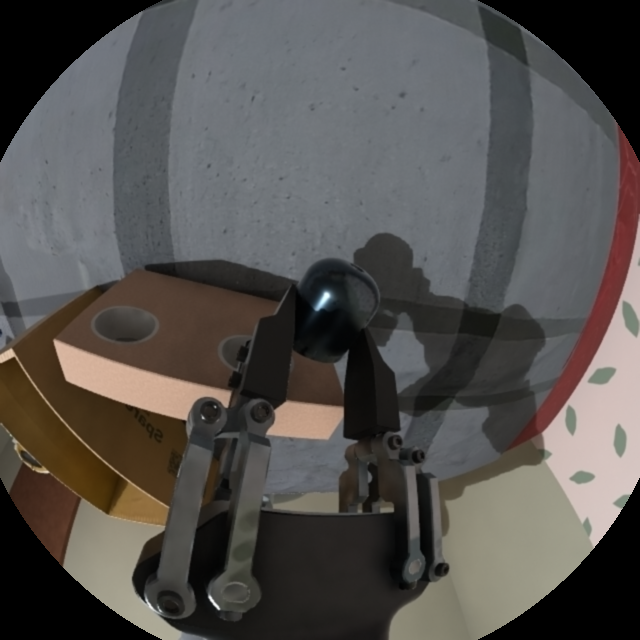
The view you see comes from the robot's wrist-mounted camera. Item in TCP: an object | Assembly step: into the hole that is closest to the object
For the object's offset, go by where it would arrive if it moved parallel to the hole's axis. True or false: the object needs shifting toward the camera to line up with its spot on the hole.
False
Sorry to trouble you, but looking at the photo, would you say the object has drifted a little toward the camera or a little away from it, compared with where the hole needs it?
toward
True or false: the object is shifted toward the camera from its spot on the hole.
True
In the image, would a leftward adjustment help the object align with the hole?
Yes
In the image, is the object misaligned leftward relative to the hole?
No
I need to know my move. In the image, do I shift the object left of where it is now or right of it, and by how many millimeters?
Left of it, 23.5 mm
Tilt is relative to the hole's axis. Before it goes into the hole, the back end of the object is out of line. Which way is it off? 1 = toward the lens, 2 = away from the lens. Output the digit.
1
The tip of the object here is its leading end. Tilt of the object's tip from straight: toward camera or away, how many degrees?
Away, 1.8°
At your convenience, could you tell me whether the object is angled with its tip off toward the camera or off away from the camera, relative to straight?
Away
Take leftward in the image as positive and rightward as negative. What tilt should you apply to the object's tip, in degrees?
-10.0°
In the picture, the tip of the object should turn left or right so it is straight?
right
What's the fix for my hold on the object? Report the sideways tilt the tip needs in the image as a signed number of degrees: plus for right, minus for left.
10.0°
